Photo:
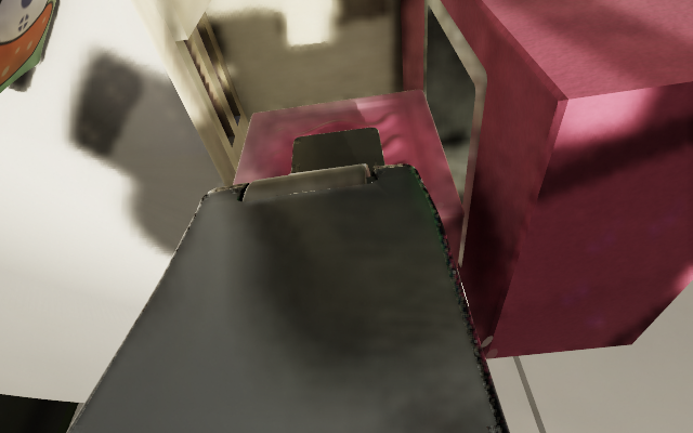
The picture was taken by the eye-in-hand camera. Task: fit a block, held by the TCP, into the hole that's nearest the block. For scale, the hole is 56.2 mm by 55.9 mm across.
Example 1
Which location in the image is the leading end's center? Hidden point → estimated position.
[438, 209]
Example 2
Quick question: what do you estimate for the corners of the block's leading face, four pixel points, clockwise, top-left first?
[425, 86], [469, 212], [452, 330], [423, 208]
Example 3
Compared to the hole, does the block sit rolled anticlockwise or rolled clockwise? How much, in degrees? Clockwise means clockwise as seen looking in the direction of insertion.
0°
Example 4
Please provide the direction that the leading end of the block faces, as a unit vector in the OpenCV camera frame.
[0.99, -0.11, -0.08]
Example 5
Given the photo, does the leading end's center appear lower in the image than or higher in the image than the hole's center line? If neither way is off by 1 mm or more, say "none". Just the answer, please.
Lower
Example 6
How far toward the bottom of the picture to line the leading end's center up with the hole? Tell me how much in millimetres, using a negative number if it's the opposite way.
-26.4
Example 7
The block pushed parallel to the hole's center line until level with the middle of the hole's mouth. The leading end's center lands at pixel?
[459, 207]
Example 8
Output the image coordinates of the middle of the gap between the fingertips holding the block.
[350, 208]
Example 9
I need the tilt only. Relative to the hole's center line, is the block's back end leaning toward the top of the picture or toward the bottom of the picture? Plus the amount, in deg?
1° up
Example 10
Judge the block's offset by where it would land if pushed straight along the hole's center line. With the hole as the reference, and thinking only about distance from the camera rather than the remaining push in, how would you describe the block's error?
Closer to the camera than the target
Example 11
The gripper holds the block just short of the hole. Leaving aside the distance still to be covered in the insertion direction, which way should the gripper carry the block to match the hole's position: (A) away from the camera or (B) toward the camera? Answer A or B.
A
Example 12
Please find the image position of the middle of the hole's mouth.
[442, 124]
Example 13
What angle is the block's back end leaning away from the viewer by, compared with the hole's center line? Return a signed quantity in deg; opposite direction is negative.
1
